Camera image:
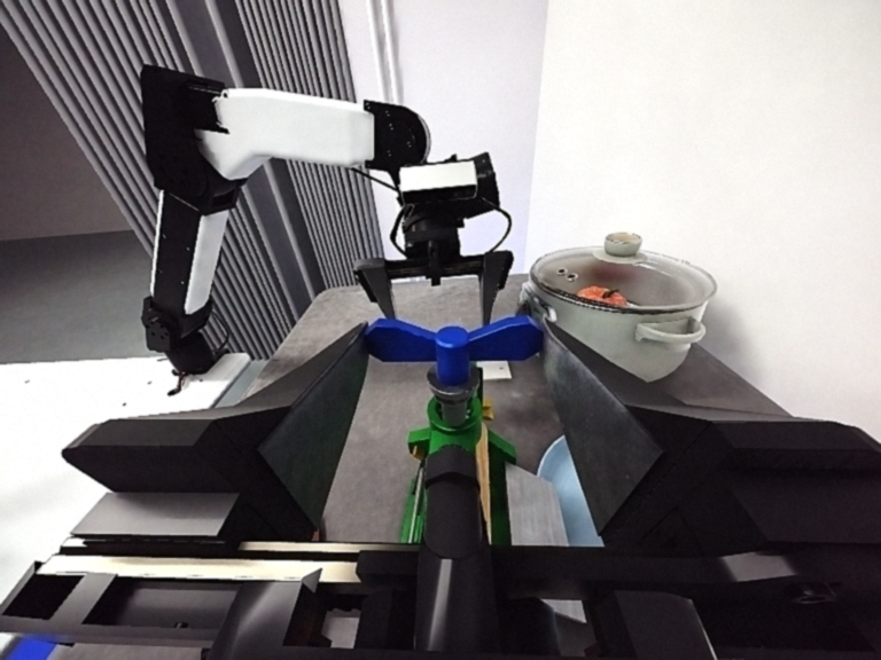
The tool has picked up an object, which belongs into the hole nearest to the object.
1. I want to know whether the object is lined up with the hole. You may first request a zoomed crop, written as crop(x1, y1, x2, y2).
crop(380, 340, 540, 500)
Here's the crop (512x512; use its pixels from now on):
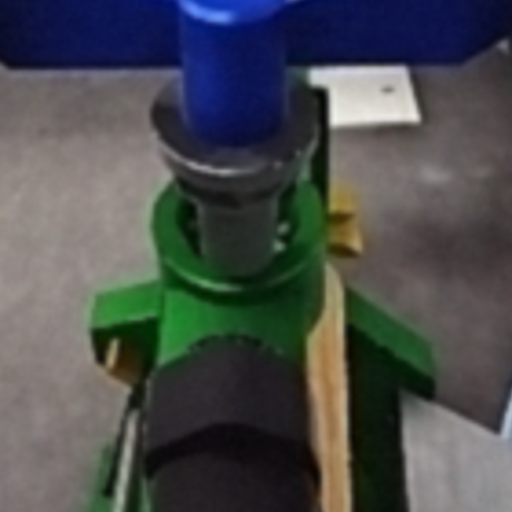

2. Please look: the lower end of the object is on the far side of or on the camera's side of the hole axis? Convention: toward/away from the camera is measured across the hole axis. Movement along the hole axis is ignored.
camera's side

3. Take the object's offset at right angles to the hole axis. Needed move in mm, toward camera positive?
-10.0 mm

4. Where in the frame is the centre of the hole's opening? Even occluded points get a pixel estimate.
x=237, y=215

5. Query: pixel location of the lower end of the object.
x=238, y=251

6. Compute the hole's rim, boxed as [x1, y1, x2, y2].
[179, 172, 295, 263]

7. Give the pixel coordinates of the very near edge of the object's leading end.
x=240, y=282

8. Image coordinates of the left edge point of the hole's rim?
x=178, y=218

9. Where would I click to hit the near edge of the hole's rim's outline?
x=240, y=263

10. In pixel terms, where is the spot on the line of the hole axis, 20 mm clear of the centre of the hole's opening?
x=231, y=128

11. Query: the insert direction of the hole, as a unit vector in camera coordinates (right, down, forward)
[0.07, 0.84, 0.54]

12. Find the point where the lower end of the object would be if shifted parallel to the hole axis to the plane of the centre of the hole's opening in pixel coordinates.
x=239, y=263

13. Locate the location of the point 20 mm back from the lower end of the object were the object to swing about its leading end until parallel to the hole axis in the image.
x=232, y=160
